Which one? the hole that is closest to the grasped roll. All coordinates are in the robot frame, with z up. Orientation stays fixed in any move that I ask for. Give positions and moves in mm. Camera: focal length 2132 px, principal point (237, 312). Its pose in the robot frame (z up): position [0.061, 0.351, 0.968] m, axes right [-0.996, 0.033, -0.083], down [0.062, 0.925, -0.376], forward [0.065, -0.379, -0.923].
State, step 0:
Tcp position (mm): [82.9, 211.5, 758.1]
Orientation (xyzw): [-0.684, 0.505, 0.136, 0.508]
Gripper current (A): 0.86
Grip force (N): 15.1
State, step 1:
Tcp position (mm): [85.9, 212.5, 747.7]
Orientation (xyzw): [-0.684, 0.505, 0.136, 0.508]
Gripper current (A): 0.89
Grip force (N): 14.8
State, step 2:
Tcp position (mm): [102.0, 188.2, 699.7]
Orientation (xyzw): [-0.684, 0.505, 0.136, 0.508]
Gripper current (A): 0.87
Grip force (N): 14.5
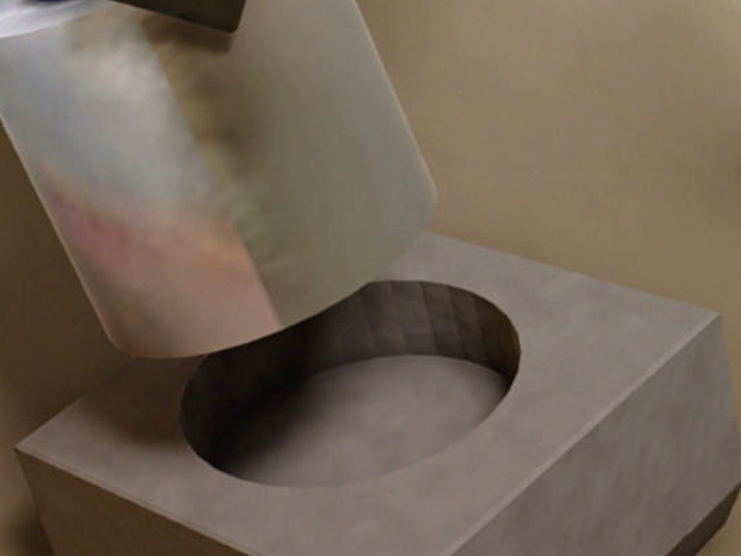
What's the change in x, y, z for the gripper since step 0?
[19.1, -23.3, -58.4]
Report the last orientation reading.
[-0.684, 0.505, 0.136, 0.508]
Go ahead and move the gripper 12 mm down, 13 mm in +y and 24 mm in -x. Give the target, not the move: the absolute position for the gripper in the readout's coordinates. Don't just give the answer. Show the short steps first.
Now at [102.0, 188.2, 699.7]
Move by [-24.0, 13.0, -12.0]
x: 102.0 - 24.0 = 78.0
y: 188.2 + 13.0 = 201.2
z: 699.7 - 12.0 = 687.7
Final answer: [78.0, 201.2, 687.7]
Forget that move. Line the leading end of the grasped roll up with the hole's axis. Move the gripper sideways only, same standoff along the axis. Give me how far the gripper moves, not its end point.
[-6.7, -2.0, -0.1]
